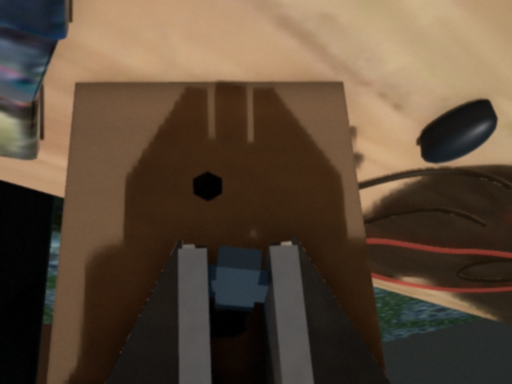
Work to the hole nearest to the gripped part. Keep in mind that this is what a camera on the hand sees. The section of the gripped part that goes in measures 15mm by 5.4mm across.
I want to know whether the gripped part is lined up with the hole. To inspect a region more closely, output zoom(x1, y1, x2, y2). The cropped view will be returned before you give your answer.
zoom(80, 154, 310, 384)
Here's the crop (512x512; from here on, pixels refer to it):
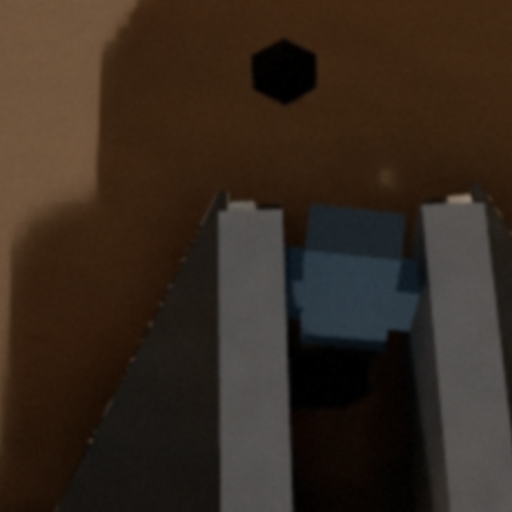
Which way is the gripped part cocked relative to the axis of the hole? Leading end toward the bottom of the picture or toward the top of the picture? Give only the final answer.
Down
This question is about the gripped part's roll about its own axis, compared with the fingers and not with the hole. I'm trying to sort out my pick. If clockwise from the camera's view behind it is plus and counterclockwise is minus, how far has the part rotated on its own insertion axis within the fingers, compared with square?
9°
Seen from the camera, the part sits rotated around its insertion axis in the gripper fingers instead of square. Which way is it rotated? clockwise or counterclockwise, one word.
clockwise
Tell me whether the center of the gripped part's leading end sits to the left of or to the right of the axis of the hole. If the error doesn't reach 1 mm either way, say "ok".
Right
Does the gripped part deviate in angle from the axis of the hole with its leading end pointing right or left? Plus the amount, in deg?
0 deg
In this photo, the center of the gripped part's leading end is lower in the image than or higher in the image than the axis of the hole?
Higher
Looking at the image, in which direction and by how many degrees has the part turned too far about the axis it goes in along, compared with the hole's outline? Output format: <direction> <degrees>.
clockwise 8
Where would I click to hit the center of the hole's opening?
(290, 366)
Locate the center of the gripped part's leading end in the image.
(344, 324)
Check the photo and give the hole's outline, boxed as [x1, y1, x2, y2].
[205, 324, 376, 410]
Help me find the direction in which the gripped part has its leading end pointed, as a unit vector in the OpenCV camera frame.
[-0.07, 0.53, 0.85]
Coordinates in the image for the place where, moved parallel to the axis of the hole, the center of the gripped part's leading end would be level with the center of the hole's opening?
(341, 345)
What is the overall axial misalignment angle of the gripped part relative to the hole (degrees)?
6
